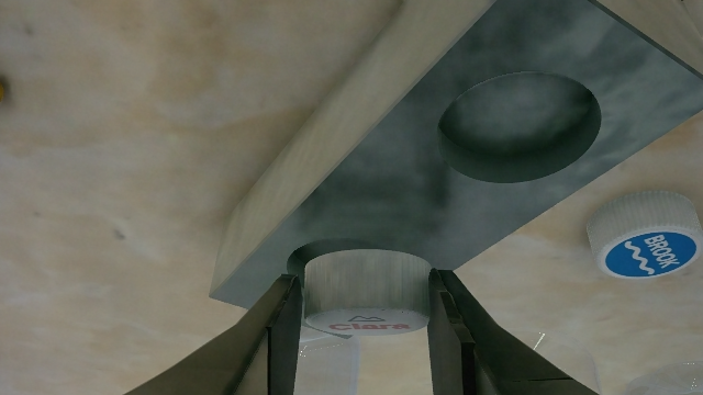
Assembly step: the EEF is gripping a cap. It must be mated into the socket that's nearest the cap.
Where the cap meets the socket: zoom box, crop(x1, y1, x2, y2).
crop(250, 100, 540, 390)
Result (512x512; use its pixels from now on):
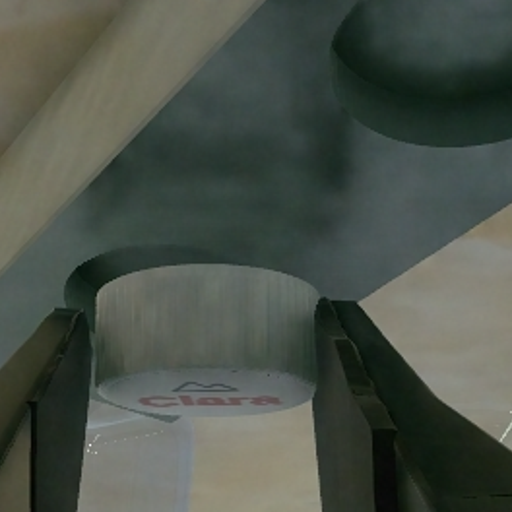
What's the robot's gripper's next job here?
Swing the cap's tail end 13° closer to the camera, pivoting on its leading end. Move the cap 6.0 mm left and 13.2 mm farther from the camera. Then slide it straight in.
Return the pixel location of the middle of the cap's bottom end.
(207,301)
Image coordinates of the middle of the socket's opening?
(166,301)
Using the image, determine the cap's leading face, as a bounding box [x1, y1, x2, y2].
[96, 264, 319, 332]
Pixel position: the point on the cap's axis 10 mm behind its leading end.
(207,373)
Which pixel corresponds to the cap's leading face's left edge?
(96,300)
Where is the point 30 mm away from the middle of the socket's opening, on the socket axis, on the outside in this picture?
(155,494)
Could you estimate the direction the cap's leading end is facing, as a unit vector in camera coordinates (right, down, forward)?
[0.01, -0.91, 0.41]
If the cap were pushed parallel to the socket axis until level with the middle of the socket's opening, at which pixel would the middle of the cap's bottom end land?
(209,255)
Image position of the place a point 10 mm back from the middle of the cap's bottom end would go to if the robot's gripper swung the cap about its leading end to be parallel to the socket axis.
(206,366)
